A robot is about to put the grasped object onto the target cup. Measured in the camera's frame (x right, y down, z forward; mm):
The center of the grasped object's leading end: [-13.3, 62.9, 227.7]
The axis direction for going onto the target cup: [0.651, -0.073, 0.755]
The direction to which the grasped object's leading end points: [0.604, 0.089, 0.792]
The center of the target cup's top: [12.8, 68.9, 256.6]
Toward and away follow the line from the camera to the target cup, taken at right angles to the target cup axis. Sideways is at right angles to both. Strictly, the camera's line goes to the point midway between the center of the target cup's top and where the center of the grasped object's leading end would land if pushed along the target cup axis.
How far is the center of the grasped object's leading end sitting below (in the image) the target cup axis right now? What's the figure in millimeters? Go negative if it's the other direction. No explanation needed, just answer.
-8.2

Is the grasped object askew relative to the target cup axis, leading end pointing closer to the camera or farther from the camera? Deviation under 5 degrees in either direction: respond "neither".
Farther

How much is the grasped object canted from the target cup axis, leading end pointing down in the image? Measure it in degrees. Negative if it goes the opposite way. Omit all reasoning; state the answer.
7
